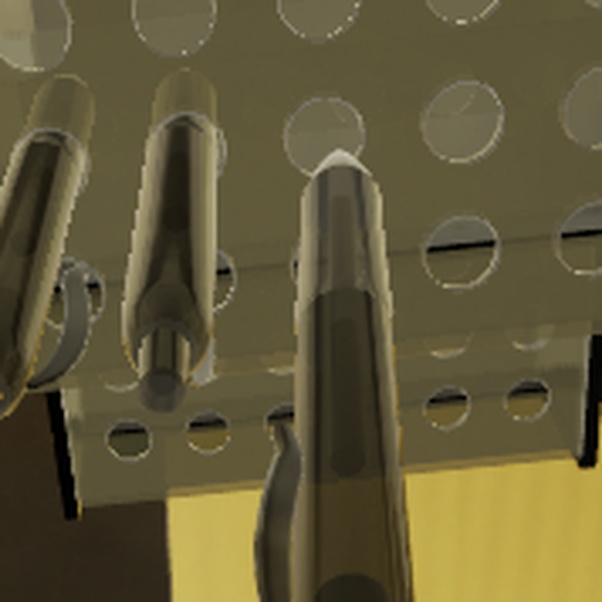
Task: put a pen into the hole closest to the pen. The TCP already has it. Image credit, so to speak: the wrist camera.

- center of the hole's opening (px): (324, 139)
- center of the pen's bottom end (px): (339, 161)
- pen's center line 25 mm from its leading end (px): (341, 230)
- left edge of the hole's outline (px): (287, 139)
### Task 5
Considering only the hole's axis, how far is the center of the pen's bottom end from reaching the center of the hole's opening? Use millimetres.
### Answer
Hard to tell from nearly end-on: about 0 to 22 mm. A look from the side would help.
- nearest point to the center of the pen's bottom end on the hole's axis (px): (337, 168)
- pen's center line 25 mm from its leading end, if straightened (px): (362, 213)
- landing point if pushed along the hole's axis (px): (326, 133)
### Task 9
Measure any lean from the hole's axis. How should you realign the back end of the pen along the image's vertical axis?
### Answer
Tilt it up
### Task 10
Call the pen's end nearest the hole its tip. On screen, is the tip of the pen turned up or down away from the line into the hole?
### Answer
up
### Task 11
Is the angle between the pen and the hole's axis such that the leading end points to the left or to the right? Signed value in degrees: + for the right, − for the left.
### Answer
6
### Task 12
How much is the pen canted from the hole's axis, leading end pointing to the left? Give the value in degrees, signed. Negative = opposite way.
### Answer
-6
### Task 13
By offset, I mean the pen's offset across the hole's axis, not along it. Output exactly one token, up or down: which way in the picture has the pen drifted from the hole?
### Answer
up
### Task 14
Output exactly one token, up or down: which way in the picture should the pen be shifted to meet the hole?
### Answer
down
